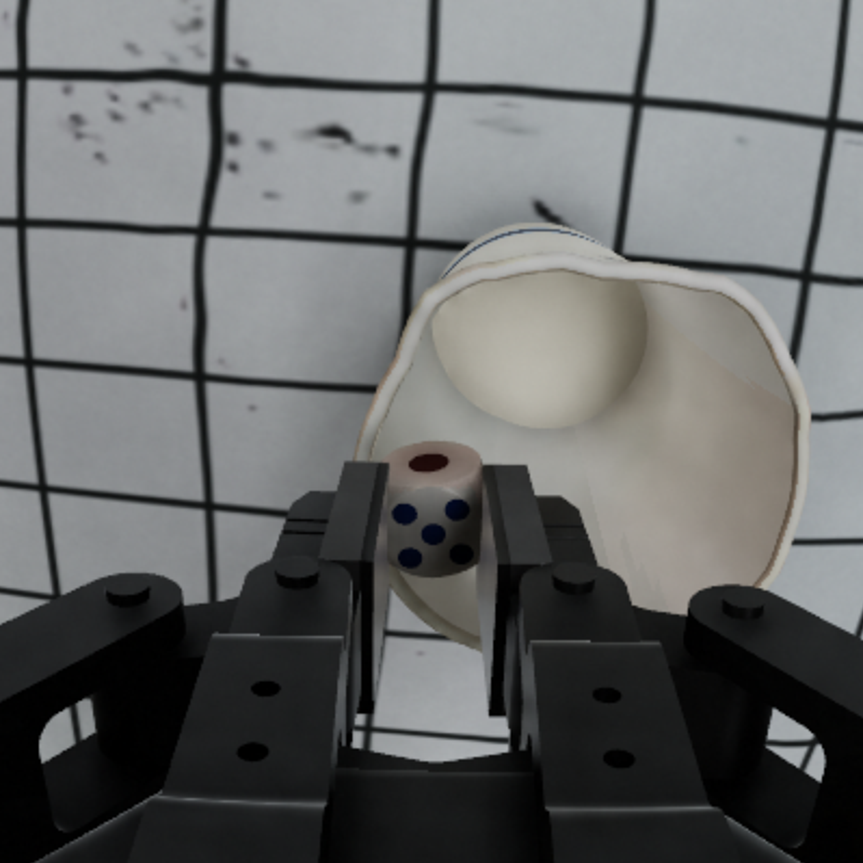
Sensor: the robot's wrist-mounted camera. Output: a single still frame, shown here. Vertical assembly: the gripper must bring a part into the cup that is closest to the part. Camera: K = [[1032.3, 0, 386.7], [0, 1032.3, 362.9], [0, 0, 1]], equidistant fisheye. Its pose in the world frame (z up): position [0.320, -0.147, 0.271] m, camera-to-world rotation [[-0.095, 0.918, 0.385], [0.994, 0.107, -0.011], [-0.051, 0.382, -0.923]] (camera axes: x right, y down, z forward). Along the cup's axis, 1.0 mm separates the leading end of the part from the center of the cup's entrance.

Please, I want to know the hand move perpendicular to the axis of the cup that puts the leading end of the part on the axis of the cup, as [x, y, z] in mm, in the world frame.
[-4.1, 26.2, 0.0]

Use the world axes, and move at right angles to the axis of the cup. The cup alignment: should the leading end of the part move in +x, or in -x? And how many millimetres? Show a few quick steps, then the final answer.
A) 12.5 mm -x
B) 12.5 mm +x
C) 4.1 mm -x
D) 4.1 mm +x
Move right ≈ 26.4 mm, along [-0.26, 0.97, 0.00]
Move away from the camera ≈ 2.8 mm, along [0.97, 0.26, 0.00]
x: 26.4 × -0.26 + 2.8 × 0.97 = -4.1 mm
=> C

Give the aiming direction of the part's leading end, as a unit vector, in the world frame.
[0.01, 0.00, -1.00]

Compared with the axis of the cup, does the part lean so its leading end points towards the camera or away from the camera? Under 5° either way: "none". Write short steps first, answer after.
Leading end at (434, 483)
10 mm back along its center line: (433, 514)
If it were straight, that would be at (433, 515)
The difference has a component of 0.8 px towards the camera
At about 5.62 px/mm, that's 0.8 / 5.62 = 0.1 mm
Its back end leans asin(0.1 / 10) = 1° that way, so its leading end points away from the camera
=> none

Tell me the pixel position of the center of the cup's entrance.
(596, 475)

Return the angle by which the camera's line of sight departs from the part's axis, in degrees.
28

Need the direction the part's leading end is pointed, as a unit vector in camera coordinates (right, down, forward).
[0.05, -0.37, 0.93]

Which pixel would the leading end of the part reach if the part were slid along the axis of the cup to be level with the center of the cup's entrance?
(434, 480)
